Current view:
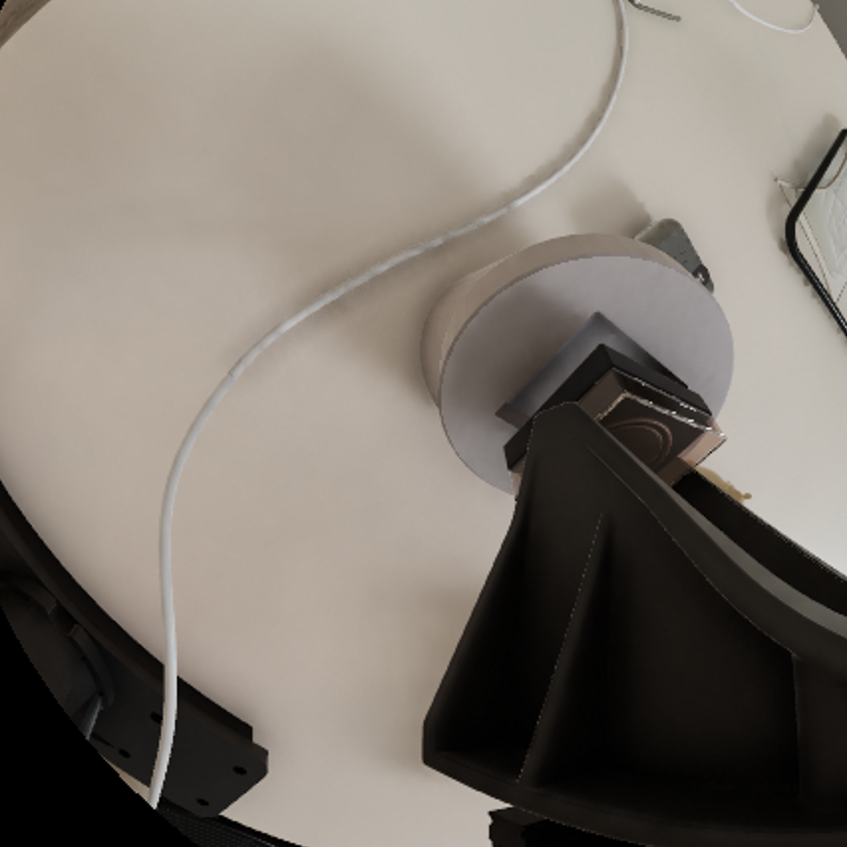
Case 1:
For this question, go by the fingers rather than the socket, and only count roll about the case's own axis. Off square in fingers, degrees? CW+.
-6°

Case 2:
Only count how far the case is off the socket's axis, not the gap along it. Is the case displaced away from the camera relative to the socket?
No

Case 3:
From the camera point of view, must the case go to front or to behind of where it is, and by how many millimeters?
To behind, 1.8 mm

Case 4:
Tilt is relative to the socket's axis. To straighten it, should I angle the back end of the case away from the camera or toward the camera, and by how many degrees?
Toward the camera, 9 degrees

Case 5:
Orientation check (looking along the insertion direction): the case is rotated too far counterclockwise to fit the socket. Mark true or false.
True

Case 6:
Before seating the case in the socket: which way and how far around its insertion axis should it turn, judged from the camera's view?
clockwise 6°

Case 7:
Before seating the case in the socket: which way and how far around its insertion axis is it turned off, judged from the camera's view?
counterclockwise 6°
